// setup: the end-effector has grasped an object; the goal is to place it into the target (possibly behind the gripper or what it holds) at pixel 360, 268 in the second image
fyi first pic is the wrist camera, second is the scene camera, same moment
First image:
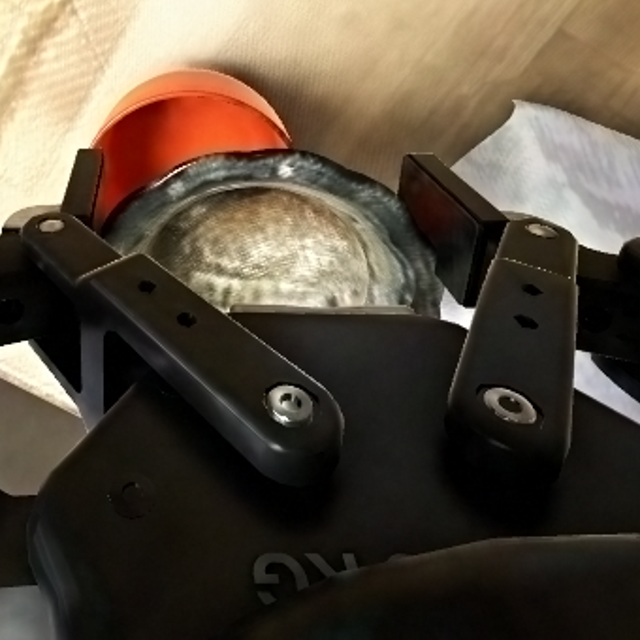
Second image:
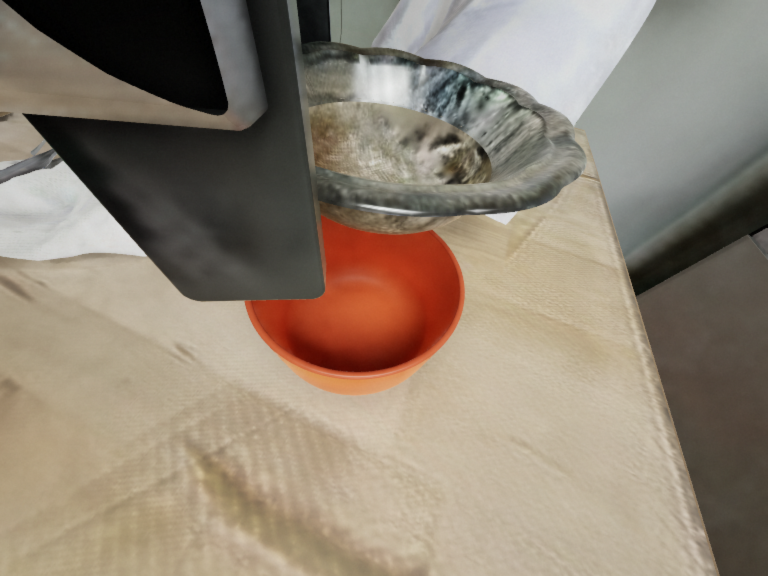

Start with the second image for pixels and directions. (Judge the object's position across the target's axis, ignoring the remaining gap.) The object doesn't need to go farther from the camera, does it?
No, it doesn't.
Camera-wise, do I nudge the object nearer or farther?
nearer
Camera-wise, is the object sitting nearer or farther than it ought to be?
farther
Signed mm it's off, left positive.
-4.9 mm
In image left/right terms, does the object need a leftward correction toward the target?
Yes
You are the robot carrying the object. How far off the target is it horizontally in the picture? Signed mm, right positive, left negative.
+4.9 mm
